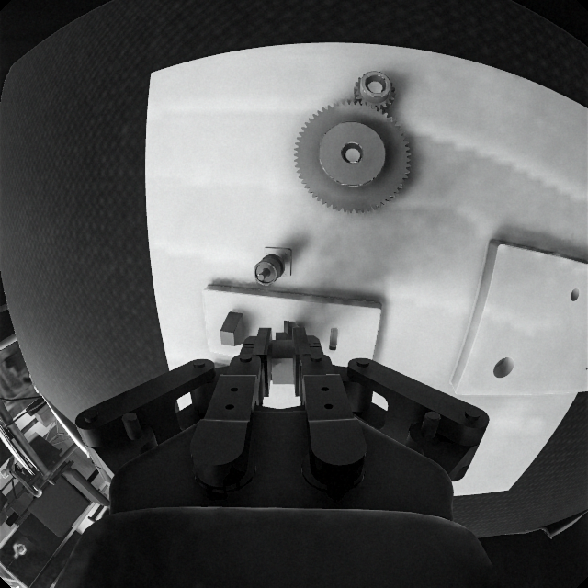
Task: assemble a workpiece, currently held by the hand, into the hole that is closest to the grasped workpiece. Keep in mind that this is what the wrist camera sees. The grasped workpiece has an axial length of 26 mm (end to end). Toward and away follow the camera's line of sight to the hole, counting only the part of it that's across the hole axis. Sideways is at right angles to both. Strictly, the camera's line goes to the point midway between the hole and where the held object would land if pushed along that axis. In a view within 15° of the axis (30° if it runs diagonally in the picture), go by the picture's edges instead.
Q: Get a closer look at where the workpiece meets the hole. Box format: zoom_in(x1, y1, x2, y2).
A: zoom_in(220, 290, 320, 390)
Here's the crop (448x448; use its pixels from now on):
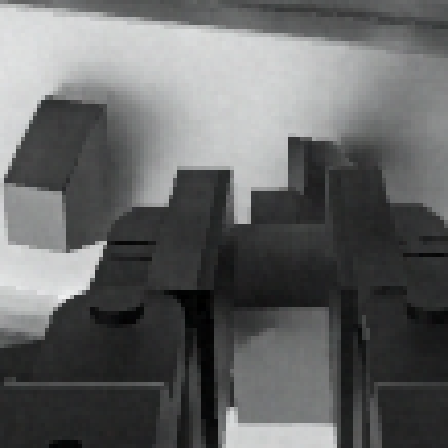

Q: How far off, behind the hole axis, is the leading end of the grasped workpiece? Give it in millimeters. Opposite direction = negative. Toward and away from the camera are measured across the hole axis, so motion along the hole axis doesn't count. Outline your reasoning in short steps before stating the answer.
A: Leading end at (282, 235), hole at (321, 199)
Gap along the axis ≈ 6.2 mm
Pushed straight in, it lands at (292, 213)
Its miss has a component of 25.3 px away from the viewer
Scale that way ≈ 5.91 px/mm
Offset = 25.3 / 5.91 = 4.3 mm
Answer: +4.3

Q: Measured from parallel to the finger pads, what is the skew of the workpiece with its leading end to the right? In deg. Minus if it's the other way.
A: 0

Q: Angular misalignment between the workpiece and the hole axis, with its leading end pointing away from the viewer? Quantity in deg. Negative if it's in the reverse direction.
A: -4

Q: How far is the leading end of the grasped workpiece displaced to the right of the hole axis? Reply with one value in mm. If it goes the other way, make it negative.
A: -2.9

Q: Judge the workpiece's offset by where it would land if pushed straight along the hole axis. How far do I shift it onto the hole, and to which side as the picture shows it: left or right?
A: 2.9 mm to the right

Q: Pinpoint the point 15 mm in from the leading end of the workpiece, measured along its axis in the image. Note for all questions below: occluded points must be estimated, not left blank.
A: (282, 308)

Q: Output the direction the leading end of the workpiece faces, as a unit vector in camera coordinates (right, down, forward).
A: [-0.03, -0.50, 0.86]

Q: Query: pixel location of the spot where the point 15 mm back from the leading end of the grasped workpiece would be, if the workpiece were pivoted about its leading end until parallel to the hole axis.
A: (254, 292)
